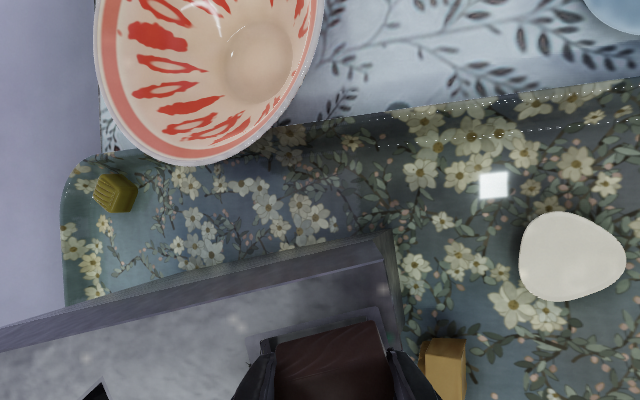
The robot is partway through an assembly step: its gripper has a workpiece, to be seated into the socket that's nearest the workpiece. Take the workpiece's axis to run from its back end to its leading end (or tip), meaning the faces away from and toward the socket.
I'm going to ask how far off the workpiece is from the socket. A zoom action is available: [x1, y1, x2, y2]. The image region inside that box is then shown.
[200, 110, 490, 400]
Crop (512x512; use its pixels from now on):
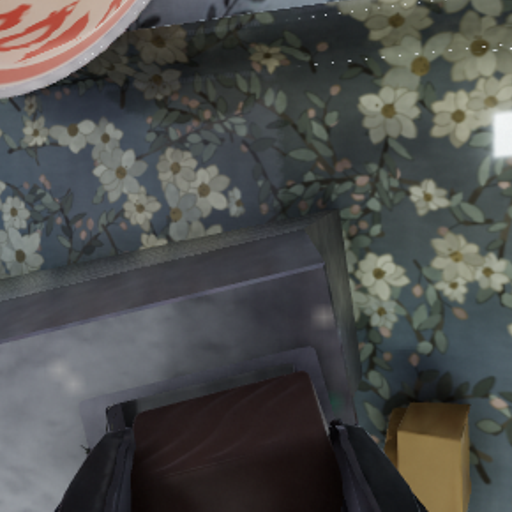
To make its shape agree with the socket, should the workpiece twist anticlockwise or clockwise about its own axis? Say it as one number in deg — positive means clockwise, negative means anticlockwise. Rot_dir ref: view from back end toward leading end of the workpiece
3
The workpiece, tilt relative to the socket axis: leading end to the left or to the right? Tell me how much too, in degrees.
3 degrees right
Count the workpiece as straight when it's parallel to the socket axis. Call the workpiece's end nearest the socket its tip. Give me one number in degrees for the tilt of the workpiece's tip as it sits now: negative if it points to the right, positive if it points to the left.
-3°
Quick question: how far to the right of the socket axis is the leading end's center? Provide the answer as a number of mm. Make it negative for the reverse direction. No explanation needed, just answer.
4.0
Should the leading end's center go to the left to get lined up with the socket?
yes
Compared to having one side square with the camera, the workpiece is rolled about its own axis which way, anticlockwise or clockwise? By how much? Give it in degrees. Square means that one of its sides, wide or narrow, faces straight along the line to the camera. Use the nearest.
14 degrees anticlockwise
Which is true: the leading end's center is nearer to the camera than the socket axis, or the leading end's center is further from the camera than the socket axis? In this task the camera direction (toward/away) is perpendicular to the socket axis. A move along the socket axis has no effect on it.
nearer
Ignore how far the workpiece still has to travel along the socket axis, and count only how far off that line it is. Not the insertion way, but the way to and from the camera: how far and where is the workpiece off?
3.0 mm too close to the camera
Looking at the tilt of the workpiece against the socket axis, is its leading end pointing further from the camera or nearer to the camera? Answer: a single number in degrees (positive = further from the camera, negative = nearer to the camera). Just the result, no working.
3
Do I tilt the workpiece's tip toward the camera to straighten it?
Yes.
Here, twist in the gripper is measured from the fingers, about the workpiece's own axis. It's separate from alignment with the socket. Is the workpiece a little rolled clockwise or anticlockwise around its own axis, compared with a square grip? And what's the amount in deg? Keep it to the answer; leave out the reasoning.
14 degrees anticlockwise
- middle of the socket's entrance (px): (210, 429)
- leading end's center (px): (231, 423)
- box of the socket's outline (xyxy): [99, 360, 318, 495]
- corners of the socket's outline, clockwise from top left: (99, 407), (298, 360), (318, 449), (126, 495)
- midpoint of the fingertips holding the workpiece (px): (234, 454)
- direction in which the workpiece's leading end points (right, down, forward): [0.02, -0.14, 0.99]
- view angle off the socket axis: 36 degrees
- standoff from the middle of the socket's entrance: 3.1 mm
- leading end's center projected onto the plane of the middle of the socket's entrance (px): (230, 412)
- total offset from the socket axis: 5.0 mm
